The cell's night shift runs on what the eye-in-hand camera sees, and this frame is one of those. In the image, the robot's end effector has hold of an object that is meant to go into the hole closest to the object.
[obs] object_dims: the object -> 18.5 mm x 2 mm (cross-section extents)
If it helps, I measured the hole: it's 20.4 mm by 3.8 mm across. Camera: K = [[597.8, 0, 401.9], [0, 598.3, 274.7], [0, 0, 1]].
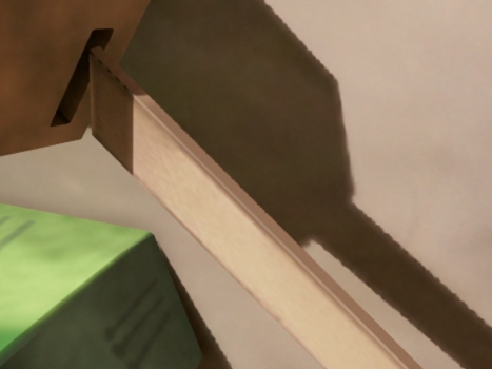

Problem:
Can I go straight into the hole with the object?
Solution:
No. Tilt the object's tail end 3° left and 4° away from the camera, pivoting on its leading end. Turn it 20° clockwise, as seen from its tail end. Then push it straight in.
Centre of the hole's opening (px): (80, 80)
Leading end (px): (95, 93)
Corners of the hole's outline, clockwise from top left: (92, 29), (115, 28), (70, 123), (49, 127)
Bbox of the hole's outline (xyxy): [49, 28, 115, 127]
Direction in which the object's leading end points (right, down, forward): [-0.71, -0.70, 0.04]
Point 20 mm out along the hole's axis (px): (167, 178)
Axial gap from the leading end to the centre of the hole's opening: 3 mm
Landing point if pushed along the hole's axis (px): (81, 78)
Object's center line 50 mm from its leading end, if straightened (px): (310, 339)
